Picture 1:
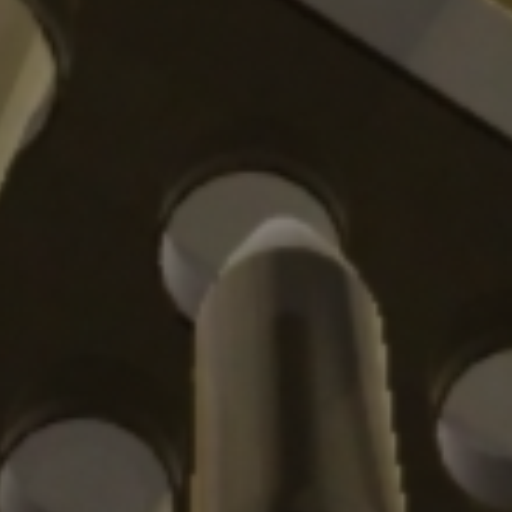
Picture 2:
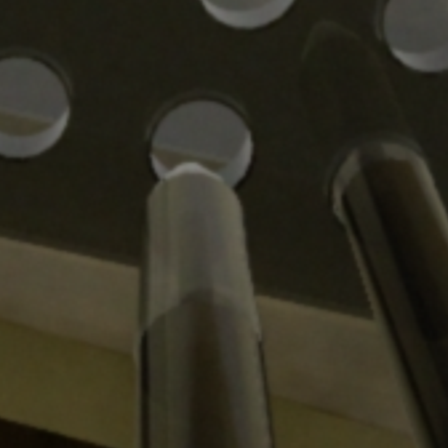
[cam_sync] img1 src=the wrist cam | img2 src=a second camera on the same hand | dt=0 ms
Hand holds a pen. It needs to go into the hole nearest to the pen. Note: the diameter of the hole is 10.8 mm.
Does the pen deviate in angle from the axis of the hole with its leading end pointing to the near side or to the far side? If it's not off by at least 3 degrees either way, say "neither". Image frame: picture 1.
neither
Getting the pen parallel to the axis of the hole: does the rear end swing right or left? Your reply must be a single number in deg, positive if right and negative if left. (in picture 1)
-1
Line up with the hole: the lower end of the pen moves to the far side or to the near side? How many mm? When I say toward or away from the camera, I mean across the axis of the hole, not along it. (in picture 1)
far side, 1.8 mm
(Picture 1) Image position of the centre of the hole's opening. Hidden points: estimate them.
(250, 259)
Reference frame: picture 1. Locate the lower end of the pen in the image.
(283, 241)
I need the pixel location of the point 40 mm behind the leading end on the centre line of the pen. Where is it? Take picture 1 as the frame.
(296, 493)
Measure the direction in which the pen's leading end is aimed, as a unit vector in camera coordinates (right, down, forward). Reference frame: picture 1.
[-0.06, -0.39, 0.92]
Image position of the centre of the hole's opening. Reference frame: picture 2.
(201, 150)
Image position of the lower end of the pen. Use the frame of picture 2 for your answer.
(189, 176)
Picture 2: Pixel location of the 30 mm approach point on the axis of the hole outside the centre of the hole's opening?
(216, 240)
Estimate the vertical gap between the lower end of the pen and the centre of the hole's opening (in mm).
2.0 mm
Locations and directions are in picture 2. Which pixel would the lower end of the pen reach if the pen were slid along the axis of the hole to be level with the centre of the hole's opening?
(188, 171)
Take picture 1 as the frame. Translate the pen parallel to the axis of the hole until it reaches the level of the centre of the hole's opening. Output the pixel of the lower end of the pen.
(284, 232)
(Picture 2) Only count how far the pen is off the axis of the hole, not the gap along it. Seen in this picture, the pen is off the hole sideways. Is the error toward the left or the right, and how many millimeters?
Toward the left, 1.7 mm
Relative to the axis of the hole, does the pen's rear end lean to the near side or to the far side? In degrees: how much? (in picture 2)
near side, 1 degree
